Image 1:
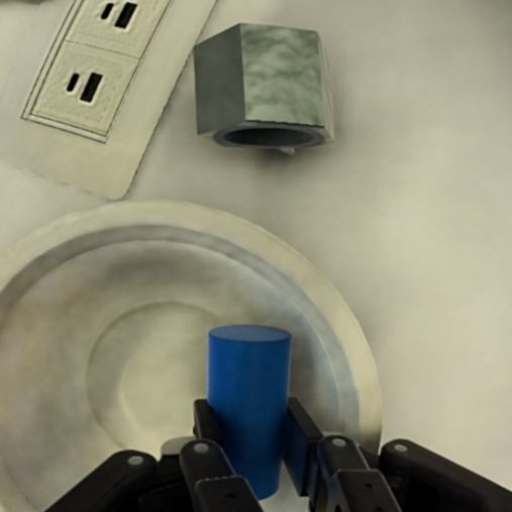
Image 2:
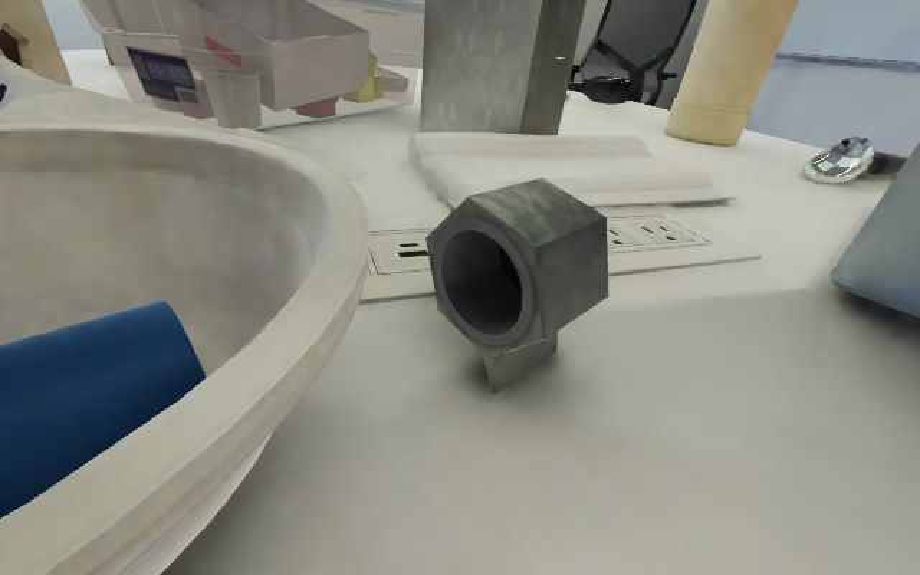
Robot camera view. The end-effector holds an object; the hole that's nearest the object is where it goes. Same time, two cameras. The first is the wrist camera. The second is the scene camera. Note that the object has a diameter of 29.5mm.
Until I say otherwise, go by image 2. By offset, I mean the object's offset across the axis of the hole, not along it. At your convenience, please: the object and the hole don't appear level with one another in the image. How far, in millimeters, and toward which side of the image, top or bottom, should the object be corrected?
Toward the bottom, 6.0 mm
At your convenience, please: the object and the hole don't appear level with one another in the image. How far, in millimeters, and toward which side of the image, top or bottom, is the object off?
Toward the top, 6.0 mm
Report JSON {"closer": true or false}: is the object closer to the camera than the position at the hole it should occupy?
{"closer": false}
